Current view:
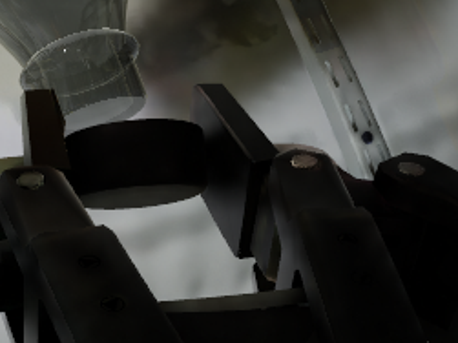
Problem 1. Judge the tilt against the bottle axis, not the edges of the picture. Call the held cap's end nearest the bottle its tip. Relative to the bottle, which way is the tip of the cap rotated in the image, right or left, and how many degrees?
Right, 13 degrees

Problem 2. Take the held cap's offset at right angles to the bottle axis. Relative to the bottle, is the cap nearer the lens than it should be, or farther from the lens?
Nearer

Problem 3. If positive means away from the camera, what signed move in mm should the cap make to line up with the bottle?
+11.2 mm

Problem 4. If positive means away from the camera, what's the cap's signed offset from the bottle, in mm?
-11.2 mm

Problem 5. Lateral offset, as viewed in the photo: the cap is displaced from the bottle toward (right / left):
Right

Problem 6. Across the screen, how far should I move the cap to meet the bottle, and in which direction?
5.8 mm to the left

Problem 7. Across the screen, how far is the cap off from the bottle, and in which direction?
5.8 mm to the right
